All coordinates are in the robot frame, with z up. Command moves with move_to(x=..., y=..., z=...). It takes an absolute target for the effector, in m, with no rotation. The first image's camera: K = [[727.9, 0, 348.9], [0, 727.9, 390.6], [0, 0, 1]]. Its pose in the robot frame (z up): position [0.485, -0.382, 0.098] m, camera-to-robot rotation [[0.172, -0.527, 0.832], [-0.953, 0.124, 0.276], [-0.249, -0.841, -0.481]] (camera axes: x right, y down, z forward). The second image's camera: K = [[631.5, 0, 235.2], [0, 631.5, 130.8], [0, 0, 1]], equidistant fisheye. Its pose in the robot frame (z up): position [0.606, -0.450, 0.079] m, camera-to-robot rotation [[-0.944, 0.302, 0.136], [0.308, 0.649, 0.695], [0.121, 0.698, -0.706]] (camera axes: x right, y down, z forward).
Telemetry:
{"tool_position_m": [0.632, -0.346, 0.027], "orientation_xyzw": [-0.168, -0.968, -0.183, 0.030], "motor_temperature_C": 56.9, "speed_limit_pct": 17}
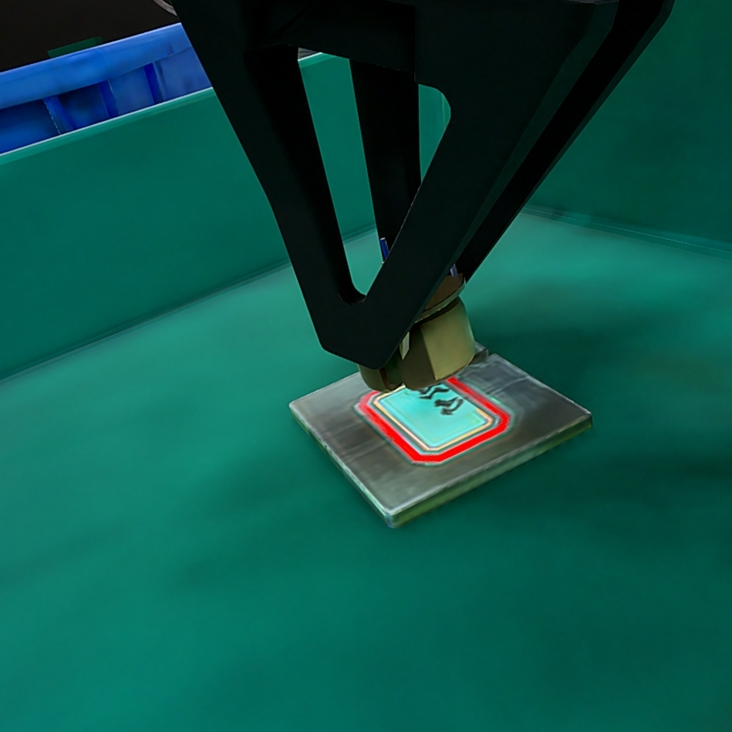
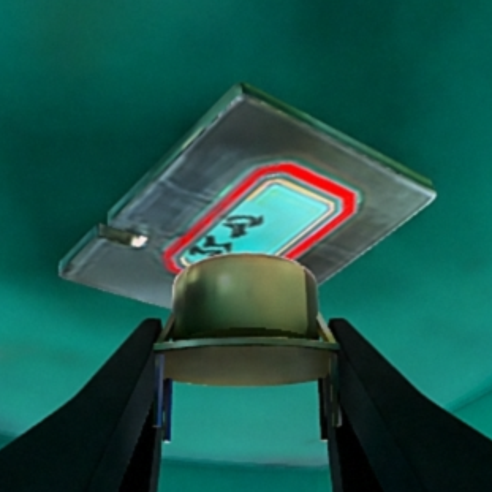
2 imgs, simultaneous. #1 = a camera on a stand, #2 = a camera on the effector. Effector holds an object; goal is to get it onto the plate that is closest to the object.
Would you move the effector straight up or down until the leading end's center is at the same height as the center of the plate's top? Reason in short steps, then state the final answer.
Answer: Now at [0.632, -0.346, 0.027]
Move by [0.000, 0.000, -0.008]
x: 0.632 + 0.000 = 0.632
y: -0.346 + 0.000 = -0.346
z: 0.027 - 0.008 = 0.019
=> move_to(x=0.632, y=-0.346, z=0.019)

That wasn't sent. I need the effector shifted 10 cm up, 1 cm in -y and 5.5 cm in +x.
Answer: move_to(x=0.687, y=-0.356, z=0.127)

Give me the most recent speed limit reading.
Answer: 17%
